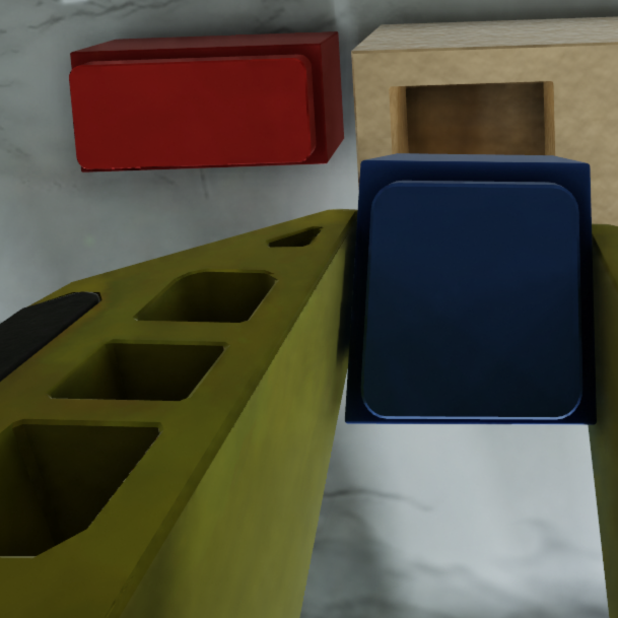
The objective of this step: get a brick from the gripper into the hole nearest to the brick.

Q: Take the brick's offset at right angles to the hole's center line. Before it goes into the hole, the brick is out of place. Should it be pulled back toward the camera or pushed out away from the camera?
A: Pulled back
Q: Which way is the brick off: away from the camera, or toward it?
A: away
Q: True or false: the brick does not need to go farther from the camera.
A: True
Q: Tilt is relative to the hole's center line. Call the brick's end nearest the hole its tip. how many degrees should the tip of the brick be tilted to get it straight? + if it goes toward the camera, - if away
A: +19°
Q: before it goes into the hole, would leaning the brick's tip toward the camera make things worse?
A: no
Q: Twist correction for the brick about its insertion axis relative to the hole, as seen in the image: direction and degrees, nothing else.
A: counterclockwise 3°
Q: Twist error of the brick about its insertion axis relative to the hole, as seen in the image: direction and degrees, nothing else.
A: clockwise 3°
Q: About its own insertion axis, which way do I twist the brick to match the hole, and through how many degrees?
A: Counterclockwise, through 3 degrees.
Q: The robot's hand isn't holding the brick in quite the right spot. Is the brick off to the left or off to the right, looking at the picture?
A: It's off to the right.
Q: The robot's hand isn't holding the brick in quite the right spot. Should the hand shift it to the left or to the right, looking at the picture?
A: It should shift it to the left.
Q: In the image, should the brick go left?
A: Yes
